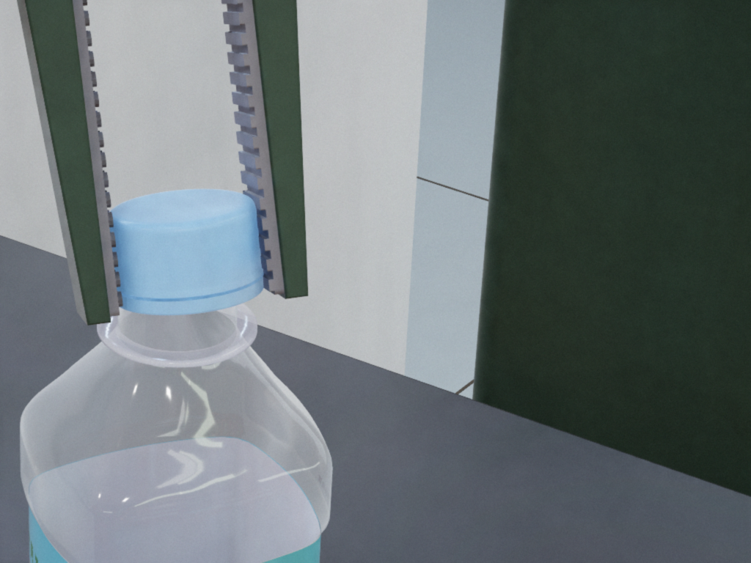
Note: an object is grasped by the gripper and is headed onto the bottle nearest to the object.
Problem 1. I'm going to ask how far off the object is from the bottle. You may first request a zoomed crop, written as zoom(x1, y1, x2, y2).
zoom(0, 100, 370, 470)
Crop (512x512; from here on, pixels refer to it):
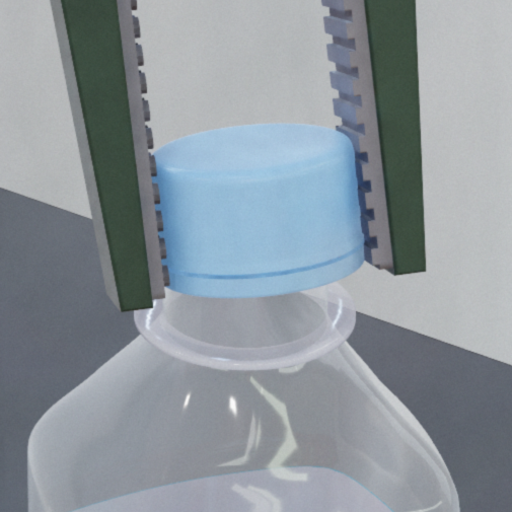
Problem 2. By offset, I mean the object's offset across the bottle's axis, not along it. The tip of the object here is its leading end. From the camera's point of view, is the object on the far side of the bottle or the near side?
The near side
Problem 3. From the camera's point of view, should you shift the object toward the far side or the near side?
The far side
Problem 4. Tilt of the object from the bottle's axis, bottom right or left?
right
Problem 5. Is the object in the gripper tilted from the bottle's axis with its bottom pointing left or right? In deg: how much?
right, 6°
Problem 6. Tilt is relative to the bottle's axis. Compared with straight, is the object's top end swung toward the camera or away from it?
The top end is swung away from the camera.
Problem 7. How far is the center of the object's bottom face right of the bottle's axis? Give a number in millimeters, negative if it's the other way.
2.3
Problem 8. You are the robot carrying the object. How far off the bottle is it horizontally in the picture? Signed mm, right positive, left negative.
+2.3 mm
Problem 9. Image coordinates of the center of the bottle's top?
(245, 307)
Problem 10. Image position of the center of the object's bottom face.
(261, 268)
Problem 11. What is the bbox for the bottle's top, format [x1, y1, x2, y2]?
[133, 255, 356, 362]
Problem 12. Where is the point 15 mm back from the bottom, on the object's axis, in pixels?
(252, 172)
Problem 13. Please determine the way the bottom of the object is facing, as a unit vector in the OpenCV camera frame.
[0.07, 0.96, 0.28]
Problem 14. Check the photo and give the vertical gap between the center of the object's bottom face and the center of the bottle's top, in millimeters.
7.3 mm
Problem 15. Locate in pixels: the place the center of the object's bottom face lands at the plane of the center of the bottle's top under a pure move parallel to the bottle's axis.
(260, 310)
